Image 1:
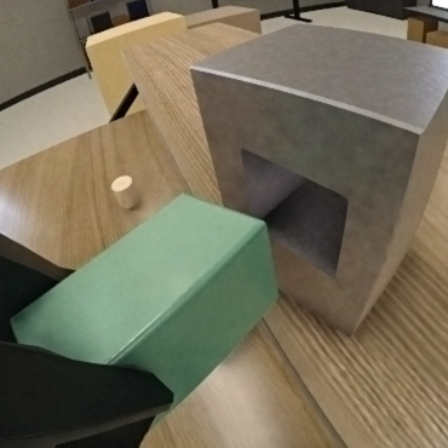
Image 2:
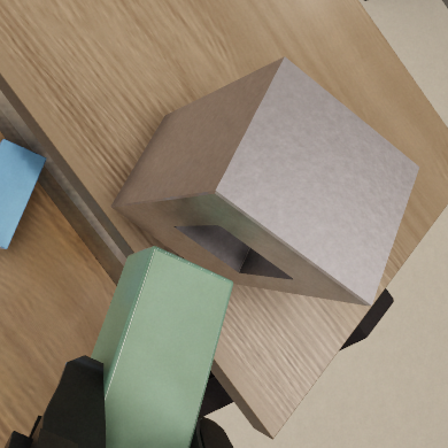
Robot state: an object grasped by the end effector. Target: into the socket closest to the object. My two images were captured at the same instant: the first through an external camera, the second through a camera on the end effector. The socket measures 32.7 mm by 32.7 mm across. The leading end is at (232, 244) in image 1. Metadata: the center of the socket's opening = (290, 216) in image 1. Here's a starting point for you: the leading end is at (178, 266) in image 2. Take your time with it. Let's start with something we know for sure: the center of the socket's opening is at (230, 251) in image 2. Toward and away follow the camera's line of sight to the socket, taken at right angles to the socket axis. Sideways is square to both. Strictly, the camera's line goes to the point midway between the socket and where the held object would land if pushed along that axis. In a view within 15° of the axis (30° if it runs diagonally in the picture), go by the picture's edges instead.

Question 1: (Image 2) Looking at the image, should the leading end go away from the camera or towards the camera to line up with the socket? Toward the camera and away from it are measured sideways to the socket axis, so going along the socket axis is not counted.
Towards

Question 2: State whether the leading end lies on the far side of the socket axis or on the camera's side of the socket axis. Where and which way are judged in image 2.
Far side

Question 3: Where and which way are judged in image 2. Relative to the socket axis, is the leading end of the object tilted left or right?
Left

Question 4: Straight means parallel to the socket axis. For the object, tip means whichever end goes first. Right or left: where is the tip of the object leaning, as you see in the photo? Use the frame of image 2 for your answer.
left

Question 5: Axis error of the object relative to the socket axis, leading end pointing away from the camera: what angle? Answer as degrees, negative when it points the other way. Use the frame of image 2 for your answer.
1

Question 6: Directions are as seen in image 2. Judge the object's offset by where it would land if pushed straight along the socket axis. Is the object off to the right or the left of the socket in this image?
The left

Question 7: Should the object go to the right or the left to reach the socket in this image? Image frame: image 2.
The right

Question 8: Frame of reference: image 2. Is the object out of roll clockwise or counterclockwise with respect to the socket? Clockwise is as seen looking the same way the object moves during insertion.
Counterclockwise
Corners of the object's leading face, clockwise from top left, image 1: (183, 189), (267, 219), (280, 295), (208, 259)
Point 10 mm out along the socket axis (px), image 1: (264, 239)
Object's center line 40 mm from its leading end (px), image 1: (124, 340)
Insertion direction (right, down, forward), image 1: [0.73, -0.50, 0.48]
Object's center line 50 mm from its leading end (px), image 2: (129, 421)
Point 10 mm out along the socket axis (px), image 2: (217, 277)
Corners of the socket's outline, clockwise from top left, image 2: (173, 226), (219, 225), (295, 280), (239, 272)
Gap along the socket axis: 13 mm
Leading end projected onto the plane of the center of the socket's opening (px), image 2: (195, 234)
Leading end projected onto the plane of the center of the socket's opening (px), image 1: (263, 217)

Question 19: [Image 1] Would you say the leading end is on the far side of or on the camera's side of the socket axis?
Far side

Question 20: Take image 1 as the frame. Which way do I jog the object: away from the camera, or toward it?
toward
